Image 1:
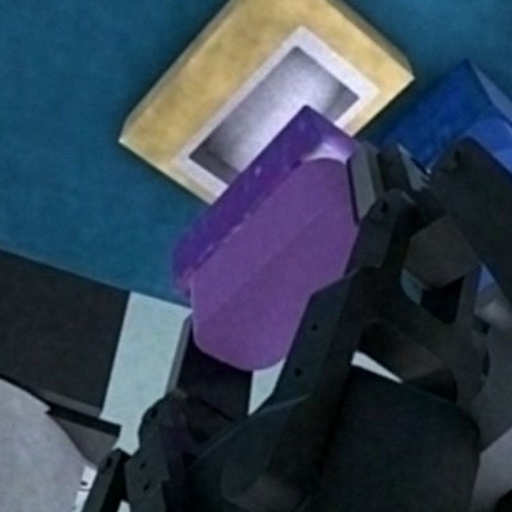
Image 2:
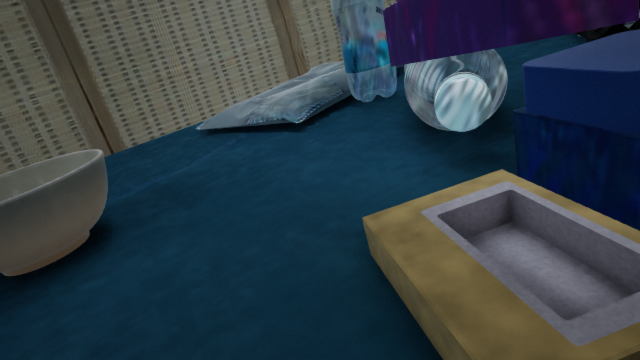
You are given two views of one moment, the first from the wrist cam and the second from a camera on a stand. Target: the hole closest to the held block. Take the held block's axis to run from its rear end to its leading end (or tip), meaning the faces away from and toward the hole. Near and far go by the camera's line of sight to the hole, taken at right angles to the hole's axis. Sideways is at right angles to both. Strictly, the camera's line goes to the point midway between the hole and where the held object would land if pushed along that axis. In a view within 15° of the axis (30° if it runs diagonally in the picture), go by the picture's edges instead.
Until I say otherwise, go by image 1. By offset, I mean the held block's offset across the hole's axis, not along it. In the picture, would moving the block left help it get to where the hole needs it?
Yes
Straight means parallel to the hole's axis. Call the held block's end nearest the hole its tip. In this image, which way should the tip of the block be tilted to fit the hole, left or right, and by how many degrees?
Right, 8 degrees
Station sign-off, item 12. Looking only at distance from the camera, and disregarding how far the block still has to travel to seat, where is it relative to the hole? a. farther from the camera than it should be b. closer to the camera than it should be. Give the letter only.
b
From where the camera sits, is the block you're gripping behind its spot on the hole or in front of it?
In front
